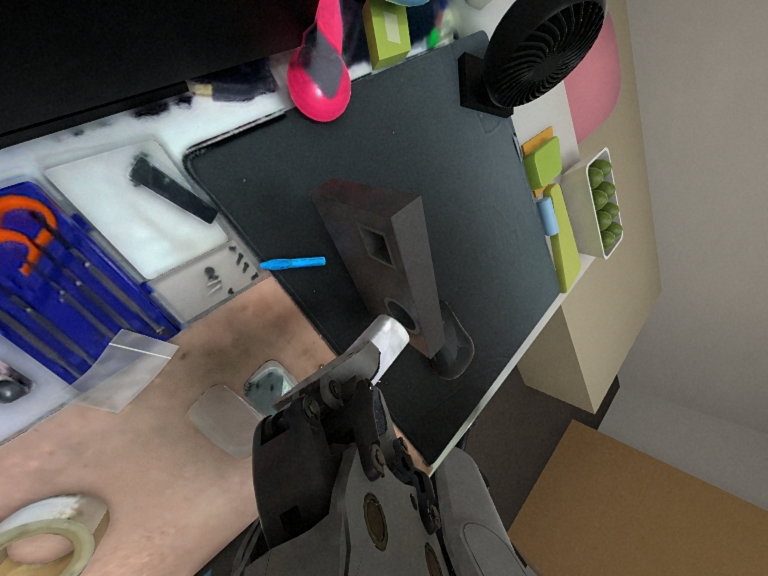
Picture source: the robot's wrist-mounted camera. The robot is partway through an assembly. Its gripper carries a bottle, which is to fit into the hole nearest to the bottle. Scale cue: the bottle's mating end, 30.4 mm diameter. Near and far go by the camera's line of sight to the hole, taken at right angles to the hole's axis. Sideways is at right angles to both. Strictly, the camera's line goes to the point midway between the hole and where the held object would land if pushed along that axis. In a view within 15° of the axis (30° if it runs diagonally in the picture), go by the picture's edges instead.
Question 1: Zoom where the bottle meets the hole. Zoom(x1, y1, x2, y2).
zoom(350, 290, 450, 390)
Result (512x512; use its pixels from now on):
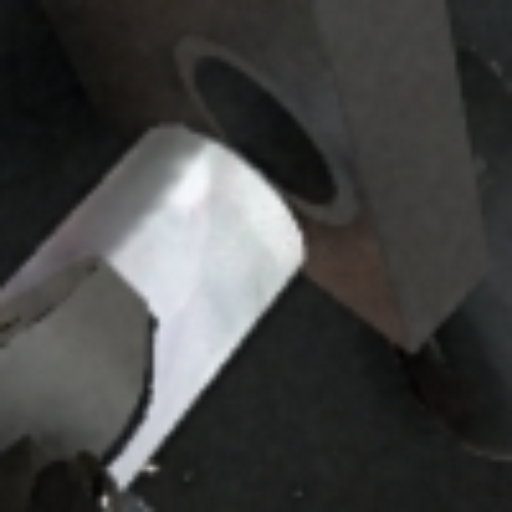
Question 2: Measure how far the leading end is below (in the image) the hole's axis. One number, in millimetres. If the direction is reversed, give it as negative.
2.8
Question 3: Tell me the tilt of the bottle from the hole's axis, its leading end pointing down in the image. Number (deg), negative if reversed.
-5
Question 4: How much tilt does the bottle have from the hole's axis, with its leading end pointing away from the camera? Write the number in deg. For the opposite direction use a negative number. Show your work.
If it were straight, the bottle would be seen about 74° from end-on
It's seen about 67° from end-on
Its tail end leans 74 - 67 = 7° towards the camera, so its leading end points away from the camera
Answer: 7
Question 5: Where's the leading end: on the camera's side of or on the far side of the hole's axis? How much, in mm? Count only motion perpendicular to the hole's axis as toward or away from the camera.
Can't tell exactly from this view: somewhere between 13.0 mm to the camera's side and 1.0 mm to the camera's side. A closer look or another angle would help.
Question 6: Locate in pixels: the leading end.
[230, 187]
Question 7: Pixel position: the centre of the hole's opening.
[262, 132]
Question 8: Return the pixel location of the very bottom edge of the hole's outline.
[332, 205]
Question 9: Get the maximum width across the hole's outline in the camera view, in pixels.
201 px
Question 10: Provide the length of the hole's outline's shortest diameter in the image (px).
63 px
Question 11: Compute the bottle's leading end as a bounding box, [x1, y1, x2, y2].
[159, 119, 304, 253]
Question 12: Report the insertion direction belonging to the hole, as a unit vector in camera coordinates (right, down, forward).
[0.71, -0.62, 0.34]
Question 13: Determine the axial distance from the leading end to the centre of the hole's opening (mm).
11.4 mm
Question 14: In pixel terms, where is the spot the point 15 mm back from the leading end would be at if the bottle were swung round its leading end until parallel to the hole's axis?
[161, 254]
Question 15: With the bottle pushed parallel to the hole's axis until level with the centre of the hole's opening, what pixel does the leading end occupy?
[280, 138]
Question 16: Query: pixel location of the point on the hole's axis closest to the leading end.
[212, 179]
